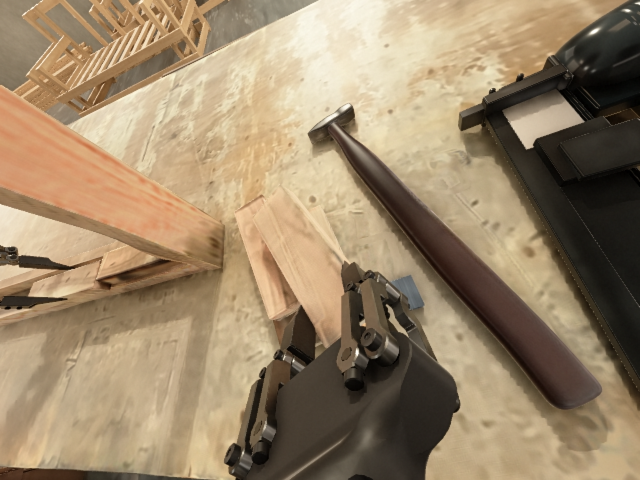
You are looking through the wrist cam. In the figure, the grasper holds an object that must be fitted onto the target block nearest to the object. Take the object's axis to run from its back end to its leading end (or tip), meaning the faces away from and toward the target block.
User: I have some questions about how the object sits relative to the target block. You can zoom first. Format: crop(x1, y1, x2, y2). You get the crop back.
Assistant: crop(180, 130, 440, 390)
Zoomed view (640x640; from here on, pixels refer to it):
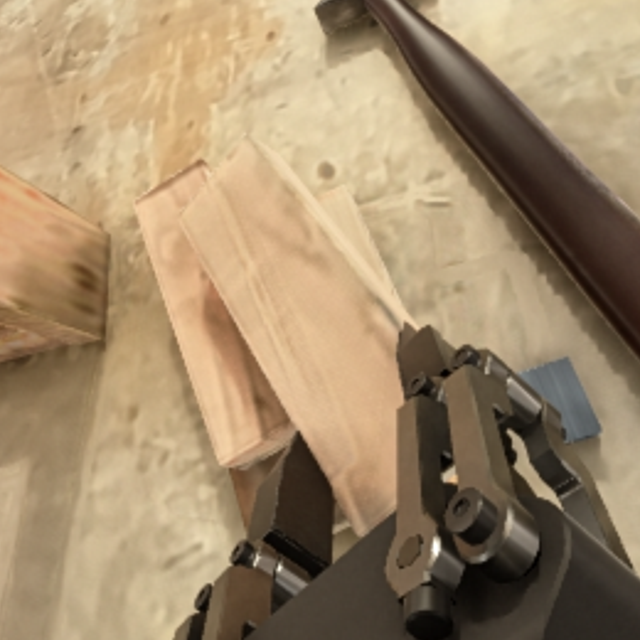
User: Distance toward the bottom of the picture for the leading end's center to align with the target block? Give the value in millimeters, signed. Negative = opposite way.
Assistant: -2.3
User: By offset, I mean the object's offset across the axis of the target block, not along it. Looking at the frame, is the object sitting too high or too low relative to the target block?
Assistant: Too low
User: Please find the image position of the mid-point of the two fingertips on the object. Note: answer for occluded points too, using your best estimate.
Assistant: [360, 374]
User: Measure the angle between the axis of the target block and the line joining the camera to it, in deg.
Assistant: 24°
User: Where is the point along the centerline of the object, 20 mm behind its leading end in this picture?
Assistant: [297, 301]
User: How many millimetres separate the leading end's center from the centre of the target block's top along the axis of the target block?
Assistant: Hard to tell at this size: roughly 22 to 48 mm. A closer look would settle it.
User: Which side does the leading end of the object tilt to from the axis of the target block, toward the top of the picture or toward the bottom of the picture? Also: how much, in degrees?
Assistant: up, 7°
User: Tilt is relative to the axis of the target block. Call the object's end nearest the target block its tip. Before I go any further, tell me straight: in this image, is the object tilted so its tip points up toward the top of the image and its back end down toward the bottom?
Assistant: Yes
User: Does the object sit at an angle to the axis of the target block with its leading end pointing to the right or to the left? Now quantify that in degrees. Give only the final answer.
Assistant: right, 14°
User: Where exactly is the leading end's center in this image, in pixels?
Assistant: [326, 310]
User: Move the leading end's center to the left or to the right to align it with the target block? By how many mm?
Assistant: right, 1.2 mm
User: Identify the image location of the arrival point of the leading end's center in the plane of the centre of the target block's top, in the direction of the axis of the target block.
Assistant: [352, 335]
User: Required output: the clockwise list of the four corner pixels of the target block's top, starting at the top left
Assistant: [265, 223], [344, 183], [478, 478], [369, 525]
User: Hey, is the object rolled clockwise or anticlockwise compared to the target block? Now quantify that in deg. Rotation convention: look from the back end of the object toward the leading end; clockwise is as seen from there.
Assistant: anticlockwise, 14°
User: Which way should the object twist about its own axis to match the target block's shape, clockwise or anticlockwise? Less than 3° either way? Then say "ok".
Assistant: clockwise
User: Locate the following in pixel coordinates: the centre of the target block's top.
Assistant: [355, 330]
